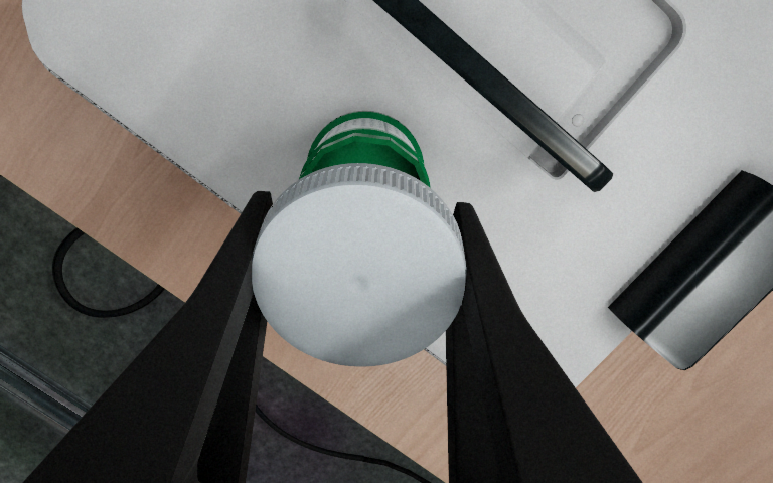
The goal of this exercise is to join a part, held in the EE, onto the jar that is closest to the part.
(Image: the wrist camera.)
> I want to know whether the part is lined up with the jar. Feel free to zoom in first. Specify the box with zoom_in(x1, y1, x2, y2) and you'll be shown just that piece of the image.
zoom_in(140, 73, 550, 483)
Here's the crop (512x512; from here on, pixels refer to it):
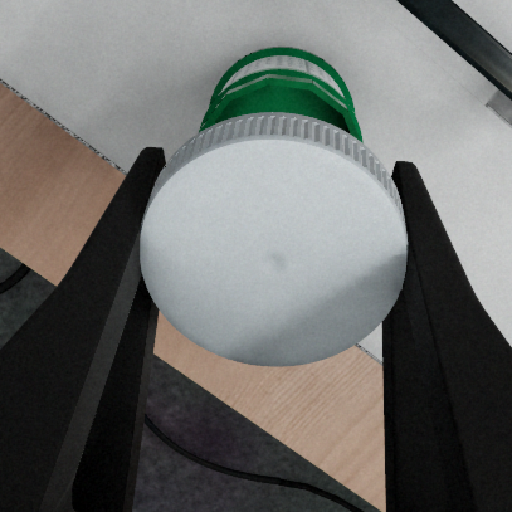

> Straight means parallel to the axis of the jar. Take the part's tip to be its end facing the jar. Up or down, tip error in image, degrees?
Up 11.7°

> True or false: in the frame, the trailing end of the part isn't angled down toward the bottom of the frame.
False

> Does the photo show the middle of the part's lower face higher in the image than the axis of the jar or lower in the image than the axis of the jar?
Lower
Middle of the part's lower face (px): (275, 232)
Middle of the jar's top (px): (280, 163)
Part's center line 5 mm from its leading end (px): (274, 248)
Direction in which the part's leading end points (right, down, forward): [0.01, -0.48, 0.88]
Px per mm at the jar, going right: 4.8
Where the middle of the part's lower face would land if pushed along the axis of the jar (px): (278, 173)
